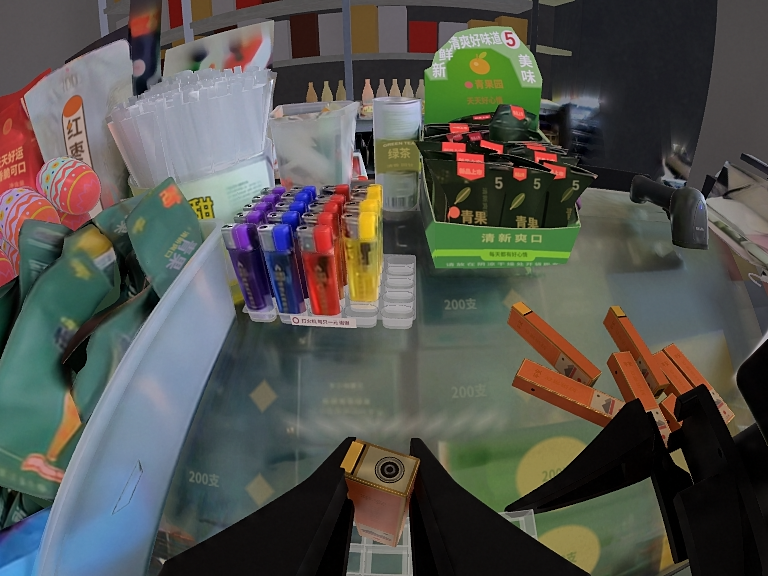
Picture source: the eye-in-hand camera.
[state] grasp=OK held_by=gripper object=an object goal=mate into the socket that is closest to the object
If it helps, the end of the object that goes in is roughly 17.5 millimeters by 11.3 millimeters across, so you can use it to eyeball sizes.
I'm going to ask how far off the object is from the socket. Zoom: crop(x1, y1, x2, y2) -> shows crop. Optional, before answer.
crop(320, 470, 420, 570)
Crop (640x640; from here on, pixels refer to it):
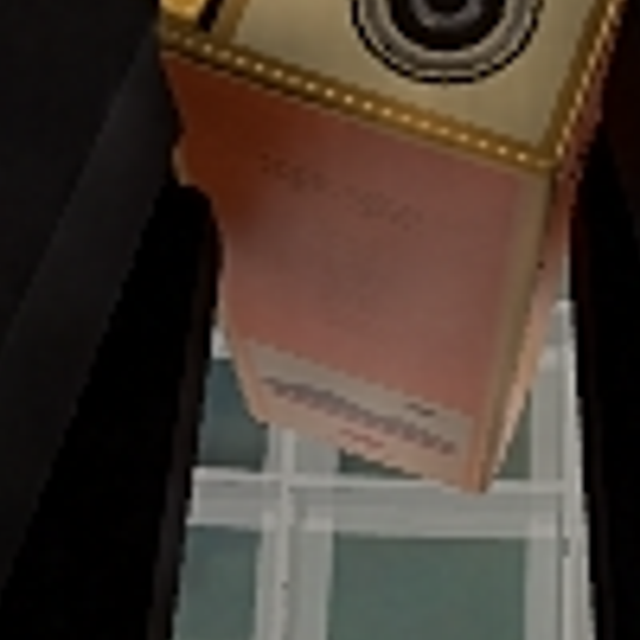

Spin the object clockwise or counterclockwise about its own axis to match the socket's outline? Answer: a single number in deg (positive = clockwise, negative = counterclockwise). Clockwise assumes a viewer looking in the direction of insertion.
-19

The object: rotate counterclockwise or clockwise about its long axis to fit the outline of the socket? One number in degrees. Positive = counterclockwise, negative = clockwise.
19

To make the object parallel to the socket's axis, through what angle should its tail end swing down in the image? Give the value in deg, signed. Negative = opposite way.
-1

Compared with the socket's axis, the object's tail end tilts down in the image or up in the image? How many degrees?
down, 1°
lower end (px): (394, 389)
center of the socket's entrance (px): (432, 394)
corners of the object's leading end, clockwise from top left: (305, 279), (541, 357), (486, 499), (245, 416)
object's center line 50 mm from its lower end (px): (390, 199)
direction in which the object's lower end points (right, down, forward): [0.00, 0.78, 0.63]
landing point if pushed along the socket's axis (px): (394, 391)
